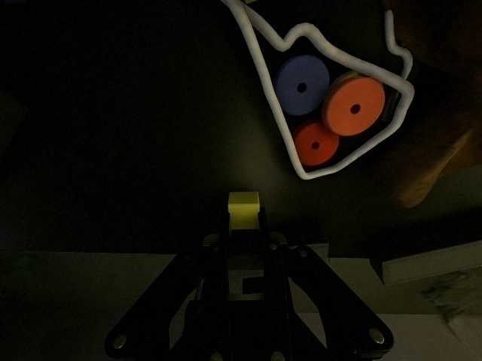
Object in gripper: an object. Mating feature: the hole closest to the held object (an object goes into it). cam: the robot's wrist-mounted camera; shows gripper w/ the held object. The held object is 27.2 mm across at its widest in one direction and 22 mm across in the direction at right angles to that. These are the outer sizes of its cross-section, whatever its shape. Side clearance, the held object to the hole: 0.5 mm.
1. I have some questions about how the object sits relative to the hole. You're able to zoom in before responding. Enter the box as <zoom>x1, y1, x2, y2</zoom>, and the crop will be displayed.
<zoom>190, 170, 290, 270</zoom>
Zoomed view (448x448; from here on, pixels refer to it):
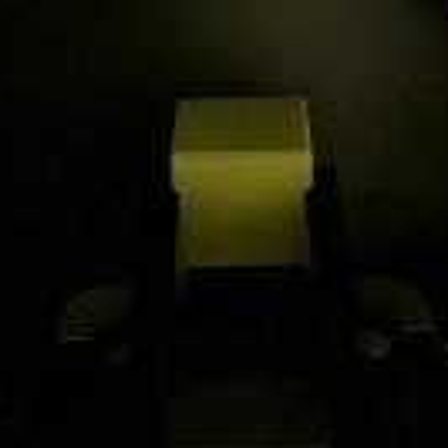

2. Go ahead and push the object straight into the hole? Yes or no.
No. Swing the object's rear end 5.7° towards the camera, pivoting on its leading end. Move the object 2.6 mm left and 8.0 mm towards the camera. Then push it straight in.
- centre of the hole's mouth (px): (235, 284)
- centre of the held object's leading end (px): (245, 233)
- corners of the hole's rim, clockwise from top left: (173, 245), (299, 243), (306, 328), (165, 330)
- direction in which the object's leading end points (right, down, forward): [0.04, 0.89, 0.44]
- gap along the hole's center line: 6.7 mm
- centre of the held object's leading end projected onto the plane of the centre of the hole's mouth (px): (246, 255)
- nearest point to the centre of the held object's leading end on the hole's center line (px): (234, 262)
